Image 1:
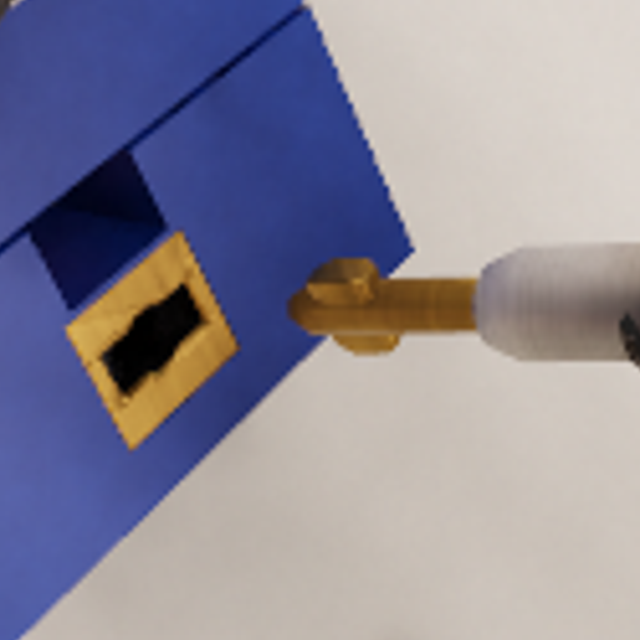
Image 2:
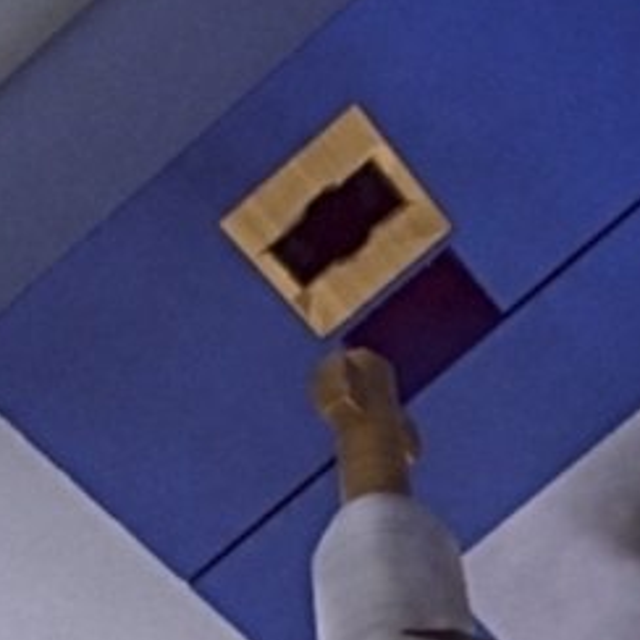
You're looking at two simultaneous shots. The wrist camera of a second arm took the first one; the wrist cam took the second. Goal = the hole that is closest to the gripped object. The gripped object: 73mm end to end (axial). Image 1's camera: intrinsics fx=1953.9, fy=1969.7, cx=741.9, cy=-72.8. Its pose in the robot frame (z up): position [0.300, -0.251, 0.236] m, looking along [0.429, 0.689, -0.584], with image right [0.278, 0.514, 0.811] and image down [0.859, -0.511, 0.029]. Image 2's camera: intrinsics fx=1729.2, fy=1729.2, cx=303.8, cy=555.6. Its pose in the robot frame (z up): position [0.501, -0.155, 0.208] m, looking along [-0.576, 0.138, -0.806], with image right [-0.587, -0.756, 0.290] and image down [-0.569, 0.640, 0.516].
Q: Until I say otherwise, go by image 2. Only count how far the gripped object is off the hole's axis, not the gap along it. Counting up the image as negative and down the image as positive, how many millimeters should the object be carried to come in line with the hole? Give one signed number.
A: -5.9 mm

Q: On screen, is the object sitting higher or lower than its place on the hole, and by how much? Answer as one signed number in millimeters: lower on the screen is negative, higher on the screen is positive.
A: -5.9 mm

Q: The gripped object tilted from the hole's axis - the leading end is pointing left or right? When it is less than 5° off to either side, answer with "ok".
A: right

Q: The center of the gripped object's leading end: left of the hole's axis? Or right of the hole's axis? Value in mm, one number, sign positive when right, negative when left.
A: -3.7

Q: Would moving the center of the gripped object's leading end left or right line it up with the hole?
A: right

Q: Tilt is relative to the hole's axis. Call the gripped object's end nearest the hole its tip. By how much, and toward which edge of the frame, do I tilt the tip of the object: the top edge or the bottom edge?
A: 8° toward the bottom edge
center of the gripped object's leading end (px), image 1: (293, 307)
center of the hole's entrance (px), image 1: (156, 339)
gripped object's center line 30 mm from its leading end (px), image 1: (534, 303)
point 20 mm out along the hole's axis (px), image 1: (273, 367)
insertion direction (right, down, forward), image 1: [-0.81, -0.03, 0.58]
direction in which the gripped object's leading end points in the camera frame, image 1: [-0.93, 0.08, 0.36]
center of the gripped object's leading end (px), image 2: (358, 360)
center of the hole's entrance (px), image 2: (338, 226)
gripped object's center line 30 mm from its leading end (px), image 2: (387, 573)
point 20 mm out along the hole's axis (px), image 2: (405, 305)
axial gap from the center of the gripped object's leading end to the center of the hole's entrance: 18.0 mm
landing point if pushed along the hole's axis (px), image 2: (302, 285)
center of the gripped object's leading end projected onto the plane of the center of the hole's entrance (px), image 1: (188, 285)

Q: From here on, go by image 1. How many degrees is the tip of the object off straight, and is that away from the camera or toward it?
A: 12°, toward the camera
